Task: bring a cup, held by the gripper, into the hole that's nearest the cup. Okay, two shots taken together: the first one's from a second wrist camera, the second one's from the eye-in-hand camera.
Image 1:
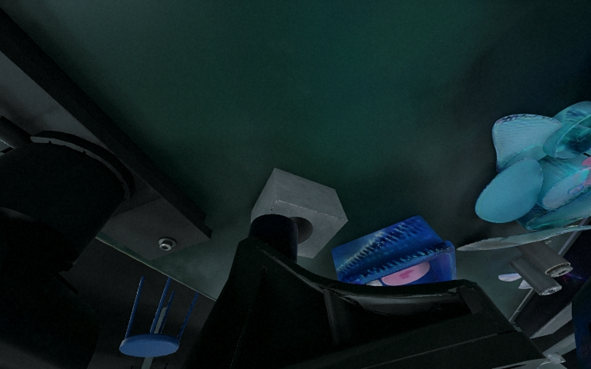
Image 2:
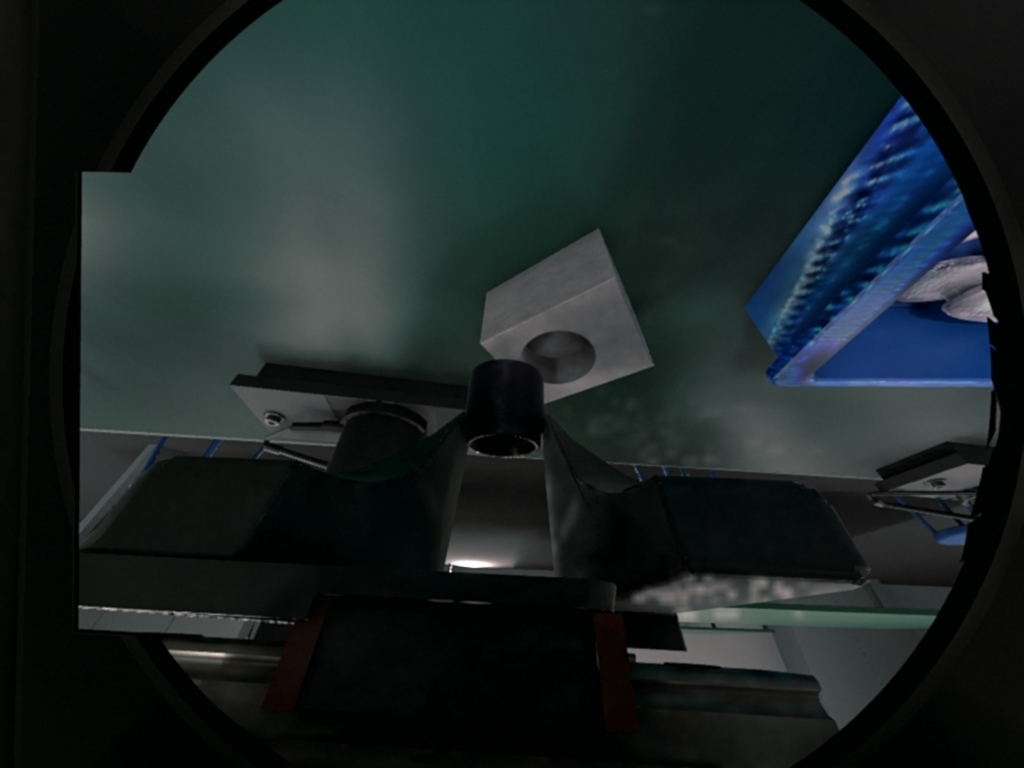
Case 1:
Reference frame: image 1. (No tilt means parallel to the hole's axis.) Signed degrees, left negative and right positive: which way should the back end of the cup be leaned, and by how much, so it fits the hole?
+9°

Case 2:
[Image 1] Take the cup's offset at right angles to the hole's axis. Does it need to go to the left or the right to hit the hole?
right

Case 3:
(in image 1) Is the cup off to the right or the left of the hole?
It's off to the left.

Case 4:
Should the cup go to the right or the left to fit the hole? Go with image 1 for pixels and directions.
It should go to the right.

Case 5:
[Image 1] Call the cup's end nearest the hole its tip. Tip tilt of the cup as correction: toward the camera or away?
As correction, the tip should be tilted 4° away from the camera.

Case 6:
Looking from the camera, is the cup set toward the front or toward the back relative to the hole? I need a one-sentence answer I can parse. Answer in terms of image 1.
It is set toward the front.
